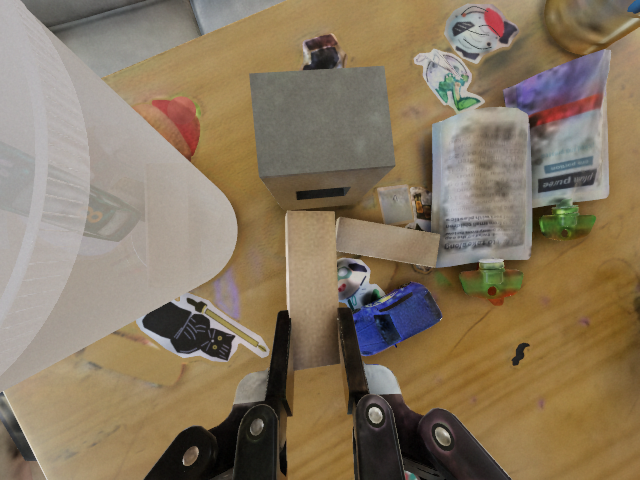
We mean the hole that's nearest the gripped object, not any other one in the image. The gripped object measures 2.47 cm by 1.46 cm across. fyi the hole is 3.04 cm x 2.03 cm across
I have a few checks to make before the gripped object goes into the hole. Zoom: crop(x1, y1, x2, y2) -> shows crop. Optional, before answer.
crop(190, 130, 480, 420)
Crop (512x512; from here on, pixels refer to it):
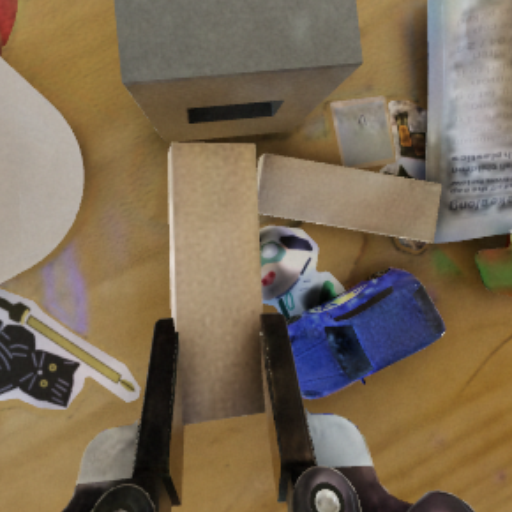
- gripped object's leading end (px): x=210, y=147
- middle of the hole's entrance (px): x=233, y=112
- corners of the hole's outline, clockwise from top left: x=184, y=108, x=285, y=99, x=273, y=116, x=188, y=123
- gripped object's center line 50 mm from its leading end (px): x=215, y=316
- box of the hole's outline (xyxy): [184, 99, 285, 123]
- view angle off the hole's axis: 76°
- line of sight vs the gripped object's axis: 78°
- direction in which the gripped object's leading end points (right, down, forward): [-0.04, -1.00, 0.09]
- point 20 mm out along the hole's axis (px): x=239, y=173
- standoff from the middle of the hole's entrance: 1.21 cm
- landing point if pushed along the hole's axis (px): x=206, y=108
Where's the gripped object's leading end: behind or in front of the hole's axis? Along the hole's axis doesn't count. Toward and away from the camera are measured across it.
in front
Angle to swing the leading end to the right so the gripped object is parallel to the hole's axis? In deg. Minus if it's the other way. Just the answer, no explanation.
-4
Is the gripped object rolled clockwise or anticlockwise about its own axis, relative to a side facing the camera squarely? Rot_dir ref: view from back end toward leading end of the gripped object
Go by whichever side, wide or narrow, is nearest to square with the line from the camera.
clockwise
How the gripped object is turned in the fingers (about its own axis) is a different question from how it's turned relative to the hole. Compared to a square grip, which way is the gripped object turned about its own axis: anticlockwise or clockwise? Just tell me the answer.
clockwise
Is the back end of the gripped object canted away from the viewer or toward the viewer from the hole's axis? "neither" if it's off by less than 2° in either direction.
toward
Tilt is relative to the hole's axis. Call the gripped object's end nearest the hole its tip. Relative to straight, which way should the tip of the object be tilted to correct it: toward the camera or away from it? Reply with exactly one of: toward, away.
toward
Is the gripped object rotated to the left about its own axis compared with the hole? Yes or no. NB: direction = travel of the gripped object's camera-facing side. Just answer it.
no
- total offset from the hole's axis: 1.18 cm
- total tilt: 5°
